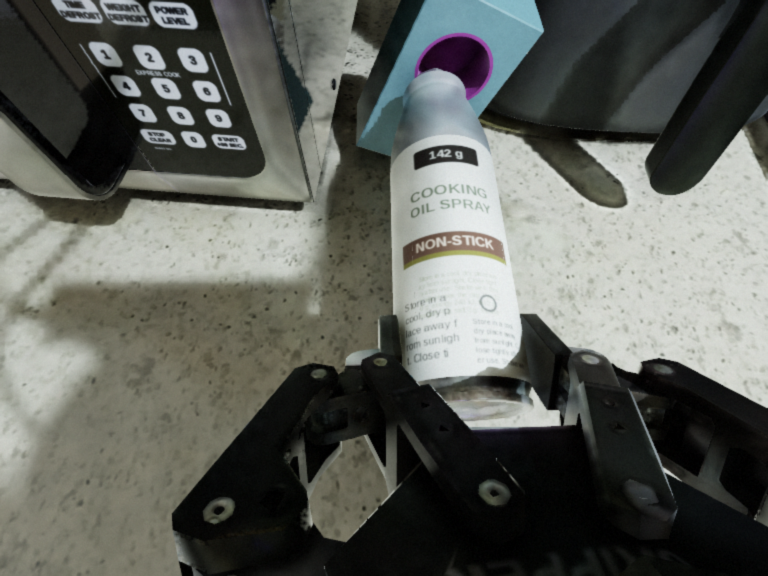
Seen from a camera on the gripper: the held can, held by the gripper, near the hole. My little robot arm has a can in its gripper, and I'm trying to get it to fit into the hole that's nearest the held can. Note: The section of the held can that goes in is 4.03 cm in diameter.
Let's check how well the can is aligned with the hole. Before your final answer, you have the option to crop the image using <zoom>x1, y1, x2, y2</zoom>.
<zoom>210, 0, 600, 390</zoom>
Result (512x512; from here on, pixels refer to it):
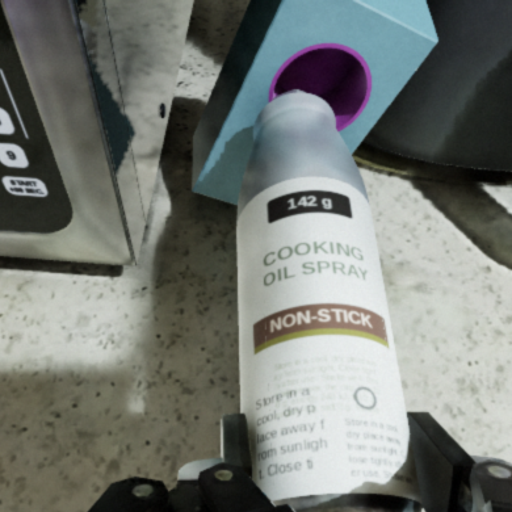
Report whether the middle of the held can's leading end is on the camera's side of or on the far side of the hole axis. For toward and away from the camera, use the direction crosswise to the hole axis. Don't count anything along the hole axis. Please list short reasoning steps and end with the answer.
Leading end at [292, 114], hole at [319, 94]
Gap along the axis ≈ 2.8 mm
Pushed straight in, it lands at [292, 110]
Its miss has a component of 9.4 px away from the camera
Scale that way ≈ 2.01 px/mm
Offset = 9.4 / 2.01 = 4.7 mm
So: far side
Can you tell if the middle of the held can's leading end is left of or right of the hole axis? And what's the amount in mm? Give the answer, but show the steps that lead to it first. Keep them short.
Leading end at [292, 114], hole at [319, 94]
Gap along the axis ≈ 2.8 mm
Pushed straight in, it lands at [292, 110]
Its miss has a component of 29.2 px left
Scale that way ≈ 2.3 px/mm
Offset = 29.2 / 2.3 = 12.7 mm
So: left, 12.7 mm
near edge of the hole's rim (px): [315, 49]
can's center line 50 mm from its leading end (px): [300, 197]
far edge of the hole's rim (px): [323, 133]
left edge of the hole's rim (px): [273, 105]
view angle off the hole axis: 36°
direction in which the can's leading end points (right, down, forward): [-0.01, -0.90, 0.44]
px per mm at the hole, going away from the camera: 2.1
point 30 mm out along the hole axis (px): [326, 142]
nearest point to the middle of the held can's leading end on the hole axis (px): [320, 99]
